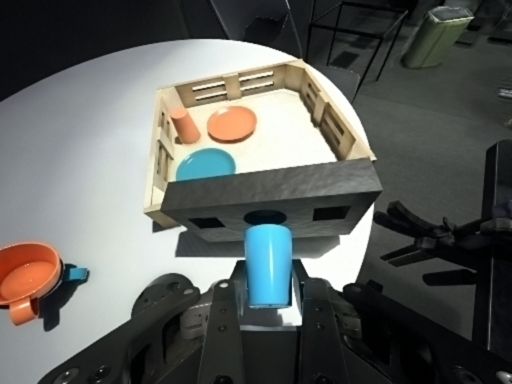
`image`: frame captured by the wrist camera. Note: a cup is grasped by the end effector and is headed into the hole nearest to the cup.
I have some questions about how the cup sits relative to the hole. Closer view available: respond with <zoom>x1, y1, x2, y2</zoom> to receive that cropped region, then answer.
<zoom>170, 160, 360, 350</zoom>
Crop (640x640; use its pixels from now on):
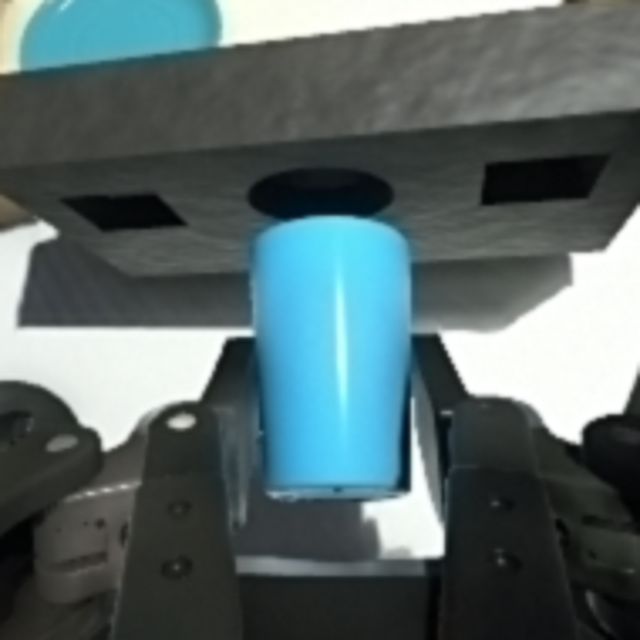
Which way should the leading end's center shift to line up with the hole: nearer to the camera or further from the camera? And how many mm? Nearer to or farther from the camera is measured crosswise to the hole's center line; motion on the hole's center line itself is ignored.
Can't tell exactly from this view: probably between 5.0 mm further and 16.0 mm further. A closer look or another angle would help.
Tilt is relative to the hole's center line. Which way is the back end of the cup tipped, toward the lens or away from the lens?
Toward the lens
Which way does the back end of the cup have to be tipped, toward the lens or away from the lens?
Away from the lens
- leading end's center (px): [328, 251]
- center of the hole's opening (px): [320, 198]
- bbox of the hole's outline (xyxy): [246, 167, 394, 223]
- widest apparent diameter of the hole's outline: 148 px
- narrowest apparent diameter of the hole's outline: 56 px
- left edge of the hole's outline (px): [247, 199]
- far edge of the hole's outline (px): [321, 223]
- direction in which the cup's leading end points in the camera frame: [0.00, -0.79, 0.61]
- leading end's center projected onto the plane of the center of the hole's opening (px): [327, 188]
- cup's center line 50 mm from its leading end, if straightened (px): [335, 476]
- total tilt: 7°
